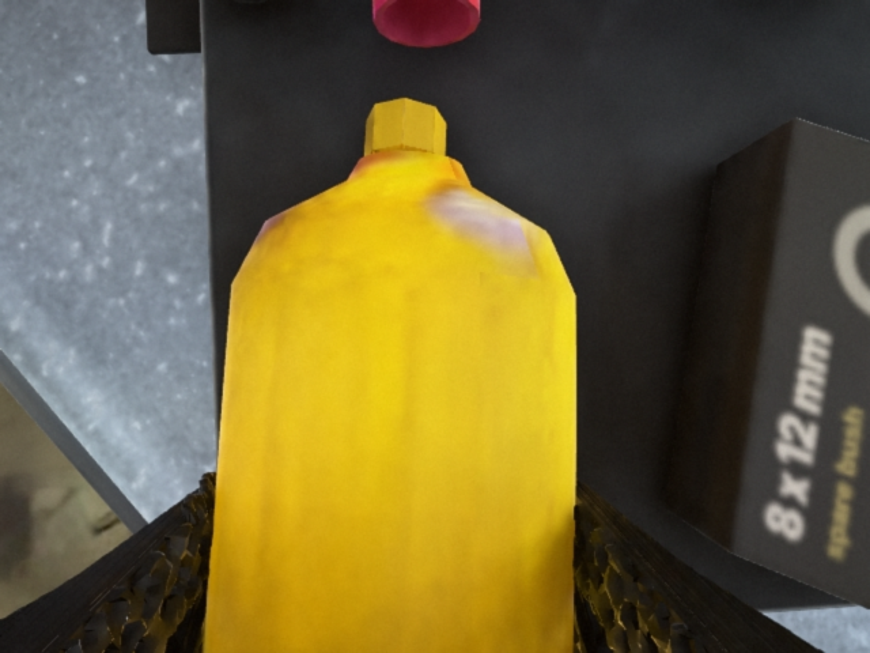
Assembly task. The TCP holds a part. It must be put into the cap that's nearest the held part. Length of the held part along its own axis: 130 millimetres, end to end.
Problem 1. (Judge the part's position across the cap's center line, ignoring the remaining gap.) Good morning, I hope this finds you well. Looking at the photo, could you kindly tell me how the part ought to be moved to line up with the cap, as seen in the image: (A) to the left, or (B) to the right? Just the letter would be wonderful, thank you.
B
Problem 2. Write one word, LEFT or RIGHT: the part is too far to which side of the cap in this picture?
LEFT
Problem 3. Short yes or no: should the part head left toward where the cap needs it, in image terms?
No
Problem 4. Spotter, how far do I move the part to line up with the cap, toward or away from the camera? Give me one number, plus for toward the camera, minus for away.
+2.6 mm
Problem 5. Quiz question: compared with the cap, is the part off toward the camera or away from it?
Away from it
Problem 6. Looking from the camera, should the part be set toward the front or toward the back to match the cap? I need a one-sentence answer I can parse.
It should be set toward the front.
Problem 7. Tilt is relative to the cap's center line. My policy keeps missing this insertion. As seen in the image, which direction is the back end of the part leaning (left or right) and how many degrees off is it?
Left, 3 degrees
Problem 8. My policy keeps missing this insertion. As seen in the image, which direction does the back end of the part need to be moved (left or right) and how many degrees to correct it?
Right, 3 degrees
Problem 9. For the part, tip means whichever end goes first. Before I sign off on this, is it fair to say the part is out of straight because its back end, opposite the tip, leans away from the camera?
No
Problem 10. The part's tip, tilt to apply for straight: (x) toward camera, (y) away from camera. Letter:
x
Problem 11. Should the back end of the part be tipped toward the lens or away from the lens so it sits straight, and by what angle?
Away from the lens, 12°
